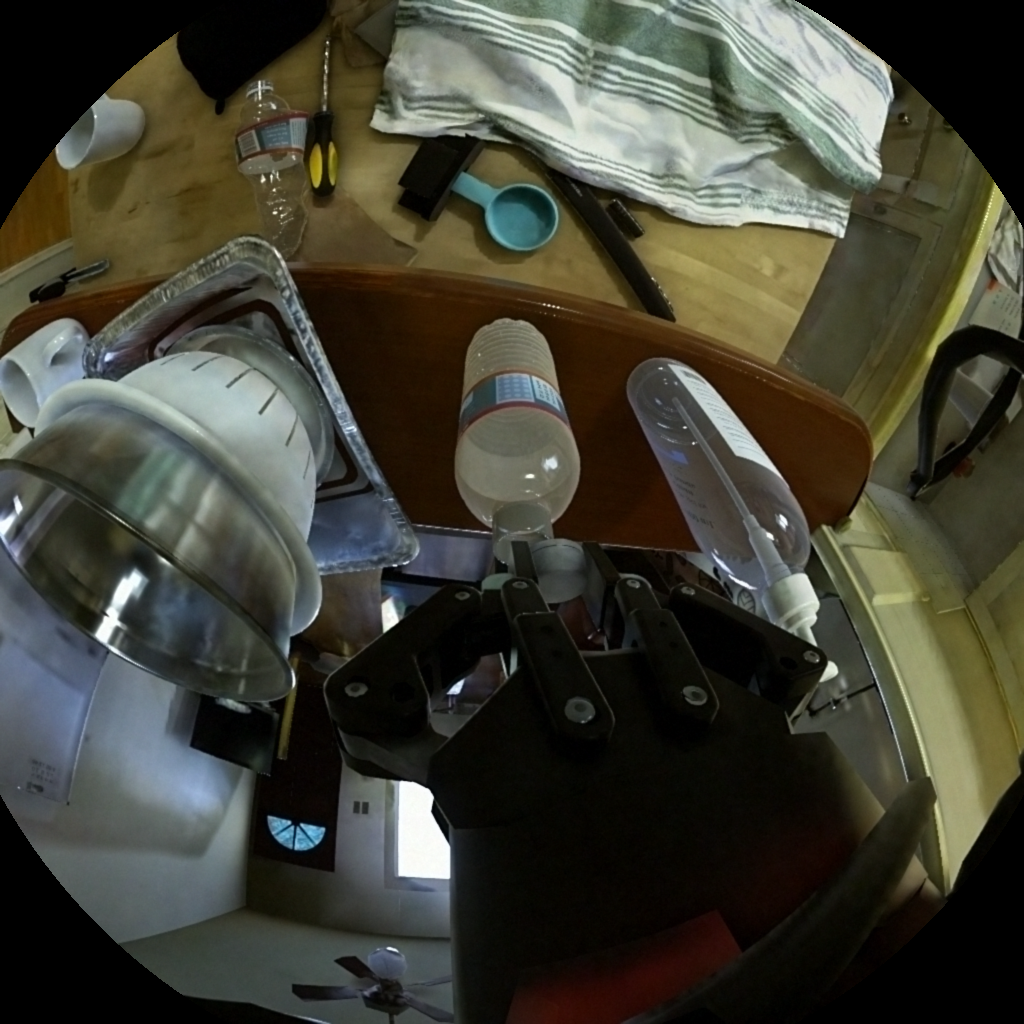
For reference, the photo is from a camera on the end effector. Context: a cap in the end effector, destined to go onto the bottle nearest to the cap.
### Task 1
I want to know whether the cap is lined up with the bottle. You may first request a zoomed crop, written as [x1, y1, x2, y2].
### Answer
[450, 470, 640, 660]
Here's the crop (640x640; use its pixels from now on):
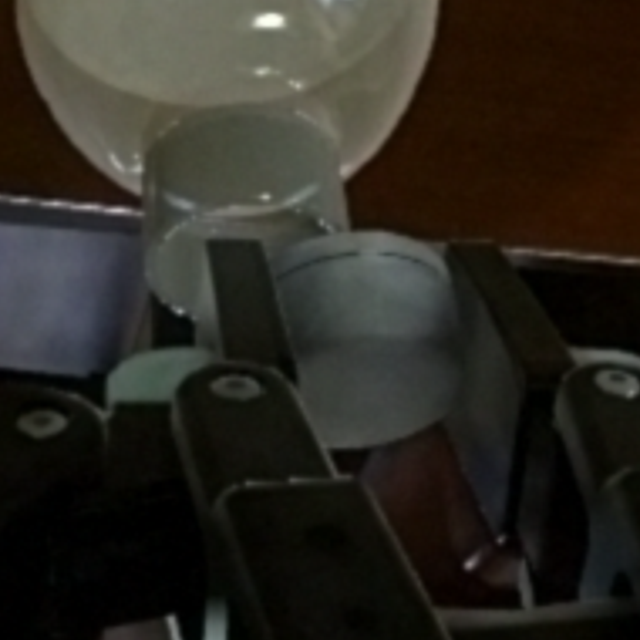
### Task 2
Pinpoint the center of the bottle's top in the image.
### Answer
(248, 265)
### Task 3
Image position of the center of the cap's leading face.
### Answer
(346, 296)
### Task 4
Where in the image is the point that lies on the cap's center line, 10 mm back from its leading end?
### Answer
(356, 360)
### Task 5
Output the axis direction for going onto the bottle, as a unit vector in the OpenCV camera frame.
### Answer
[-0.04, -0.72, 0.69]
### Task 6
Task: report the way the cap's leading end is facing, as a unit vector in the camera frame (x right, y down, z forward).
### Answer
[-0.06, -0.71, 0.70]
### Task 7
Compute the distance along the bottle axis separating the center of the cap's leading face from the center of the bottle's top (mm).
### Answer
1.8 mm
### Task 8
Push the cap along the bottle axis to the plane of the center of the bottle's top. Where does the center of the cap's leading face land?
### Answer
(345, 285)
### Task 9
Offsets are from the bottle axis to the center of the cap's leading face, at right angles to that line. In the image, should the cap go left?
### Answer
Yes
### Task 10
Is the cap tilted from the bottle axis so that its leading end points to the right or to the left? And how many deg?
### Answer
left, 1 degree
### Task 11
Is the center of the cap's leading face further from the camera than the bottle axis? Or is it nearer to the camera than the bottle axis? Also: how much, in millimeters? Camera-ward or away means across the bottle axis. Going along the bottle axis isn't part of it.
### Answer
further, 6.2 mm
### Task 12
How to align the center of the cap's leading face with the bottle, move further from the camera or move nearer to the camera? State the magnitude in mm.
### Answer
nearer, 6.2 mm
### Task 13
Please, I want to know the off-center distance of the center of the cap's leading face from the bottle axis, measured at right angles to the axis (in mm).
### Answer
13.4 mm
